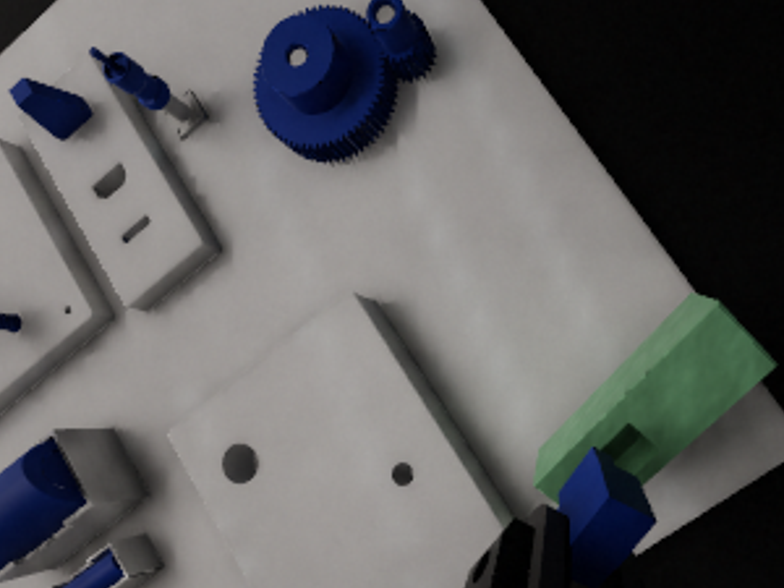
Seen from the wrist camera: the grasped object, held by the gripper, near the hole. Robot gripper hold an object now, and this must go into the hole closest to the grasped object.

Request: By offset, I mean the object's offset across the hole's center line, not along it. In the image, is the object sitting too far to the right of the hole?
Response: No
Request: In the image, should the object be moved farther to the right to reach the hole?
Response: Yes
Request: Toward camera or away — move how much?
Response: 3 mm away from the camera.
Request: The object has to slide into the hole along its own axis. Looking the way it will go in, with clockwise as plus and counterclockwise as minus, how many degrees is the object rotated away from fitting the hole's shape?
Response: -9.0°
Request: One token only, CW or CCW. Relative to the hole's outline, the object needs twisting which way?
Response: CW
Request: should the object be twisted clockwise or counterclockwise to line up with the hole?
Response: clockwise
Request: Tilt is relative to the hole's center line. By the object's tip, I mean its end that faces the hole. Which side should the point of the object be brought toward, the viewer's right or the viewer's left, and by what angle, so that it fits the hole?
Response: The viewer's right, 4.0°
